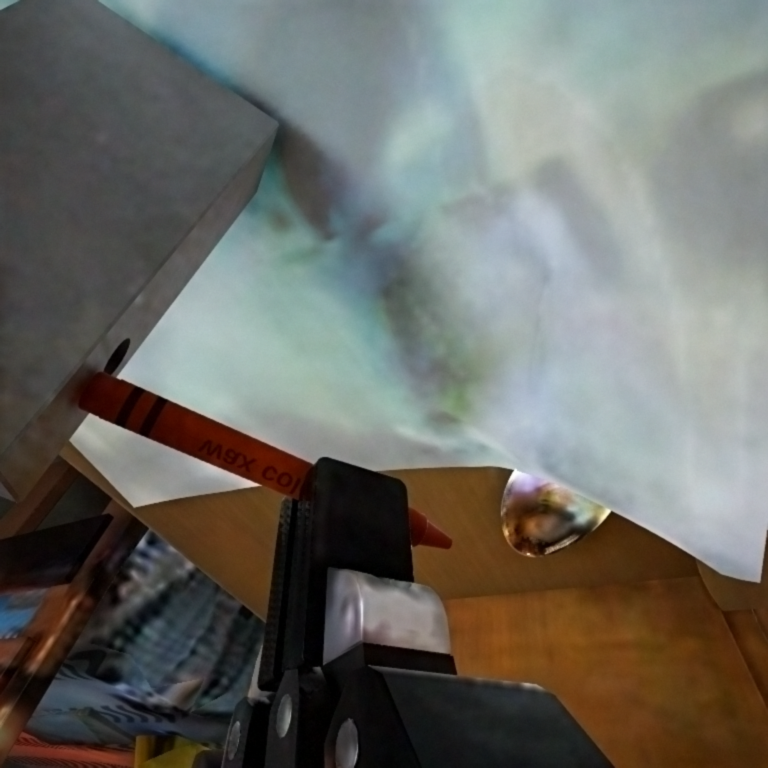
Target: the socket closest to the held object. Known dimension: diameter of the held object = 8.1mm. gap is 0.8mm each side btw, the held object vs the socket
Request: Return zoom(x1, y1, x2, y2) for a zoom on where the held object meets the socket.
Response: zoom(10, 290, 270, 550)
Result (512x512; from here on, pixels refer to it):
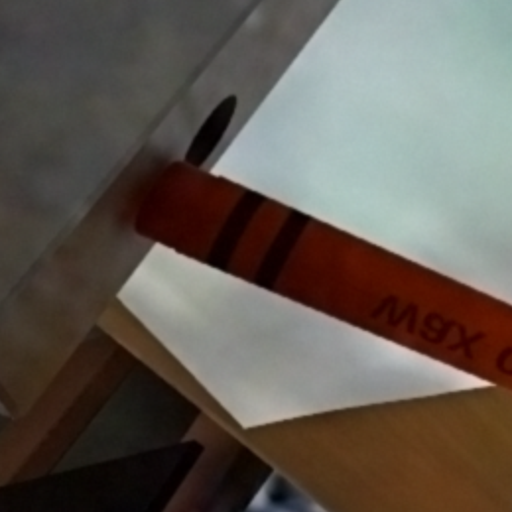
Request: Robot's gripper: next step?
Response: Swing the held object's tail end 2° down in the image and 2° toward the camera, pivoting on its leading end. Move the held object 0.73 cm up in the image and 0.71 cm away from the camera. Then slide it straight in.
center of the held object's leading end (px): (155, 194)
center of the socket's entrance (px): (209, 135)
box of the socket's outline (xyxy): [181, 95, 236, 177]
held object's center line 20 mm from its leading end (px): (360, 283)
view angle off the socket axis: 77°
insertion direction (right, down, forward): [-0.85, -0.48, -0.24]
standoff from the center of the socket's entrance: 0.04 cm
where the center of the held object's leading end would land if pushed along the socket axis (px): (150, 192)
